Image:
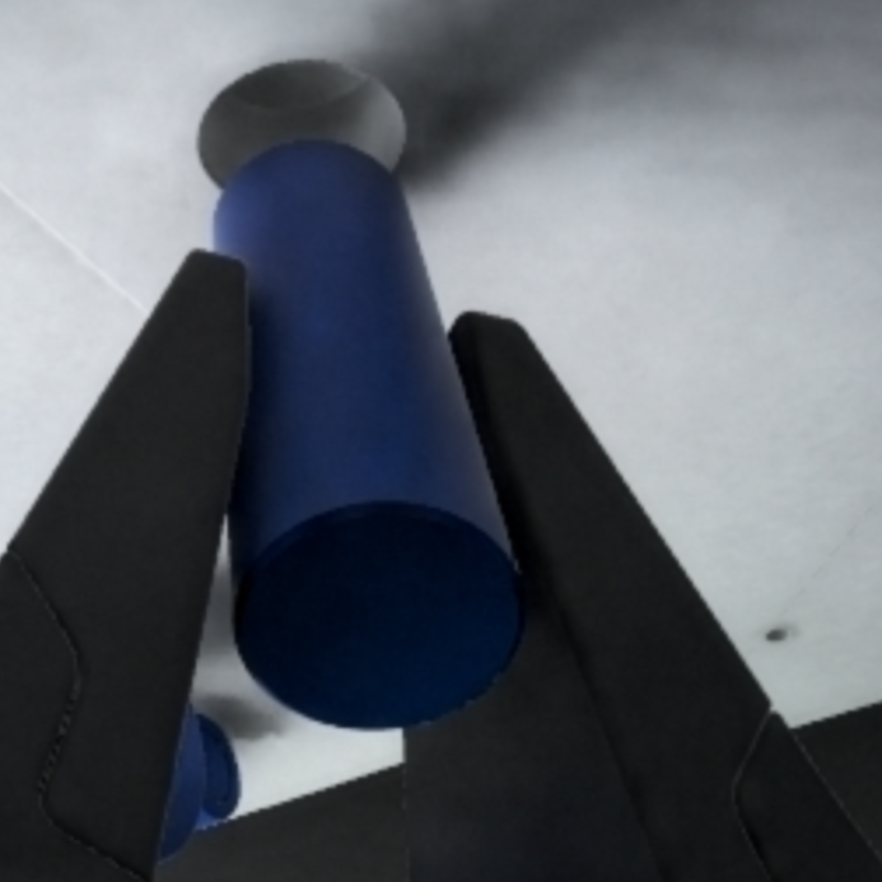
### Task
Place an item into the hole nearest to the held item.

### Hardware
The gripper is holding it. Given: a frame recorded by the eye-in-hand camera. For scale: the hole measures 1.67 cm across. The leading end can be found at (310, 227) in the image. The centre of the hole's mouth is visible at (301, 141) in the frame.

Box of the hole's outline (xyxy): [199, 61, 402, 214]
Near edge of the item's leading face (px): (301, 137)
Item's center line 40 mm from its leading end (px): (361, 526)
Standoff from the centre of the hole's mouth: 6.1 mm
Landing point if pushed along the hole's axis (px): (305, 176)
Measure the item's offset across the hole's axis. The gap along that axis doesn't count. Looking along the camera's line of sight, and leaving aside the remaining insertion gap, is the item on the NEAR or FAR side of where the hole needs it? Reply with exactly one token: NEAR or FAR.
FAR
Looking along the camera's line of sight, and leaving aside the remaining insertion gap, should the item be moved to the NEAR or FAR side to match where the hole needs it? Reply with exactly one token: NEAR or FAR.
NEAR
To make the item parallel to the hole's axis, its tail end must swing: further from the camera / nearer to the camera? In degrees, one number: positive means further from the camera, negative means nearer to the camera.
18.5
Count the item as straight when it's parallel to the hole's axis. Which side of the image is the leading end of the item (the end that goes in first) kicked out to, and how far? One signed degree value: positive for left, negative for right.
2.2°
